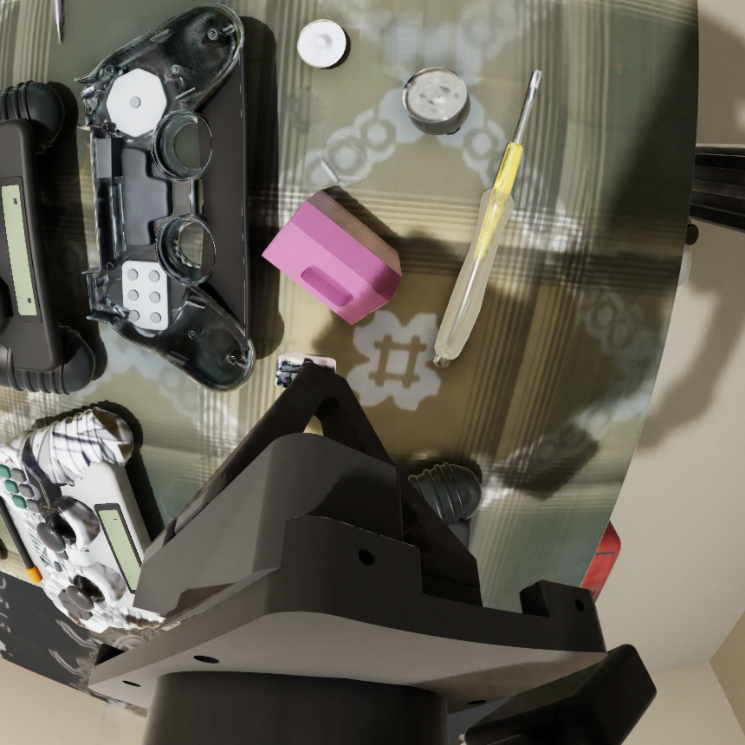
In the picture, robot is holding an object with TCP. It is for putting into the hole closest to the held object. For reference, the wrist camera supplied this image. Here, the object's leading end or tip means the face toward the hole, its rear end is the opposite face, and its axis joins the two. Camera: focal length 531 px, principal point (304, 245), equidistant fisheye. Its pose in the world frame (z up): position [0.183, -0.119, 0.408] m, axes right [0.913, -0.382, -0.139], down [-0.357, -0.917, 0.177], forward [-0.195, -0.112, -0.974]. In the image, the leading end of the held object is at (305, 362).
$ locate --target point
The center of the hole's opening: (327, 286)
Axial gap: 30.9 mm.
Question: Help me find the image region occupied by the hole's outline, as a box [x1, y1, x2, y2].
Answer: [298, 262, 357, 308]

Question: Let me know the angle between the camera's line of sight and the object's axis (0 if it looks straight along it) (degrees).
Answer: 55 deg

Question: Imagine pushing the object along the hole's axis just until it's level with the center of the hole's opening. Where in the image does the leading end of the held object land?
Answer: (346, 295)

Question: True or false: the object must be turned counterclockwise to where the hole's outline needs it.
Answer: False

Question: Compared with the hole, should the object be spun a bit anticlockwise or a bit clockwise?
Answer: clockwise

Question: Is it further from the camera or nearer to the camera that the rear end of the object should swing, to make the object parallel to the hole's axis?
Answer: Further

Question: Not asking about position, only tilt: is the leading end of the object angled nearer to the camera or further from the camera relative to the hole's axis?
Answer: Further

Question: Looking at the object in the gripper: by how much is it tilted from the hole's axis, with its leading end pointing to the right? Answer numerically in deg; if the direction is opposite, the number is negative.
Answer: -23

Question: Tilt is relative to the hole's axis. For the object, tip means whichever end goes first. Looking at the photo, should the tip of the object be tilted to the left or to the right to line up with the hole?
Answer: To the right.

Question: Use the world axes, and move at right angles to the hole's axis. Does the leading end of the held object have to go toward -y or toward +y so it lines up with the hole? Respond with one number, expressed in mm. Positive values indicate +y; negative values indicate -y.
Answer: 5.3

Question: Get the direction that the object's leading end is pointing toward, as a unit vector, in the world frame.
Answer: [0.12, 0.52, -0.85]

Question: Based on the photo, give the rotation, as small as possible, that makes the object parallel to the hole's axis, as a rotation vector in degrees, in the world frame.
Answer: [-5, -22, -14]

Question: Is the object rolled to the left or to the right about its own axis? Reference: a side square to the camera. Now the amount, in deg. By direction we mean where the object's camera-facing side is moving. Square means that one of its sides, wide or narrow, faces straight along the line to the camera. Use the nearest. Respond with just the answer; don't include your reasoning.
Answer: Right, 7 deg
